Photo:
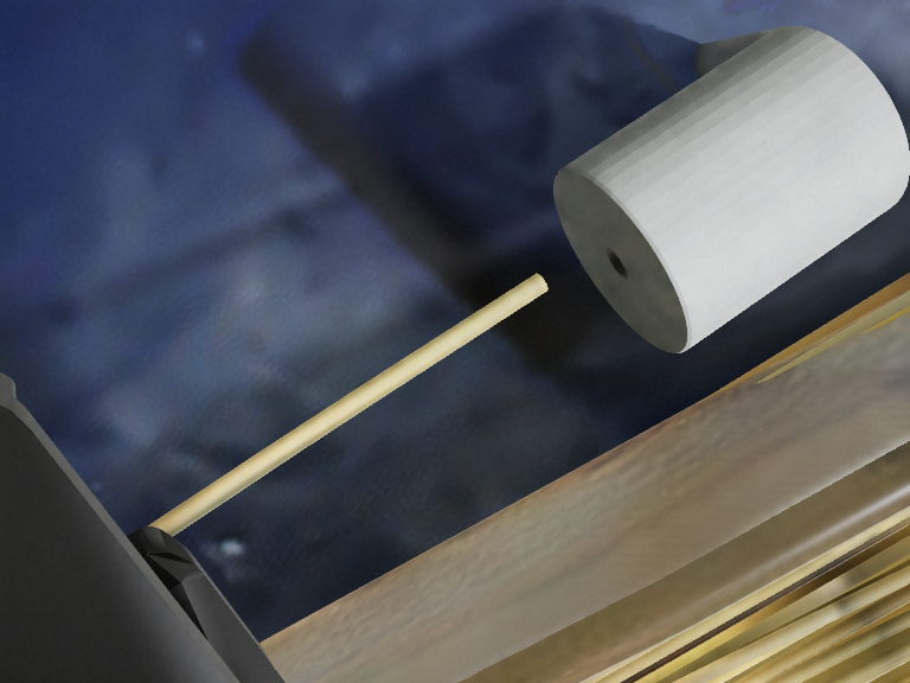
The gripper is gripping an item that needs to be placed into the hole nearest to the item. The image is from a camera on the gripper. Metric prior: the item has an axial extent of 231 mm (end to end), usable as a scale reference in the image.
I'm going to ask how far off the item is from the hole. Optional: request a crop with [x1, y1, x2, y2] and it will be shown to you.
[420, 100, 720, 400]
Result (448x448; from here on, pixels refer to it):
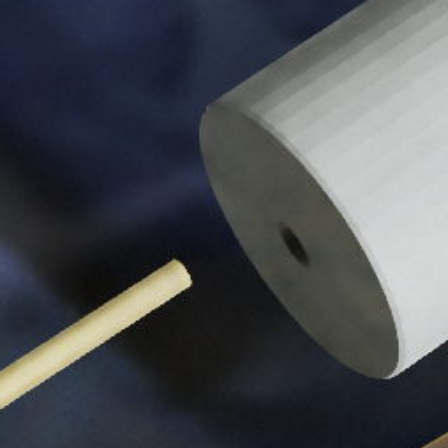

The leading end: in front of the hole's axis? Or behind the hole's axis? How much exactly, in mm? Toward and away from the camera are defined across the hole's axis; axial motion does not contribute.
behind, 4.1 mm

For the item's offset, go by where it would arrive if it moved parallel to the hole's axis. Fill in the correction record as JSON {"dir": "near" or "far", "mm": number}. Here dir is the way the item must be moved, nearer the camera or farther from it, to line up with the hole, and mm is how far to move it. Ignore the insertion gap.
{"dir": "near", "mm": 4.1}

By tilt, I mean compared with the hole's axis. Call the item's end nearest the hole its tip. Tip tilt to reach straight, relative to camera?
5° toward the camera.

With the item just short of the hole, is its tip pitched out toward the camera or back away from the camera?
Back away from the camera

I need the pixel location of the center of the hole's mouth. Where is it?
(294,245)

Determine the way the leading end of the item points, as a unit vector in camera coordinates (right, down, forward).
[0.82, -0.54, 0.20]

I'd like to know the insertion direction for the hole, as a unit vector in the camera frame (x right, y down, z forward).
[0.82, -0.55, 0.12]

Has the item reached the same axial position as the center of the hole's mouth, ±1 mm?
no

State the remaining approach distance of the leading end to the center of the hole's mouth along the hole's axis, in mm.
12.6 mm

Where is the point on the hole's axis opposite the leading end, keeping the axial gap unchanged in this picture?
(211,301)

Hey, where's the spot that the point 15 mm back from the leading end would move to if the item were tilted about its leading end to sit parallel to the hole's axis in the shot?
(83,338)

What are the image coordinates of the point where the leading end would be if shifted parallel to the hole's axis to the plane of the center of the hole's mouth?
(263,217)
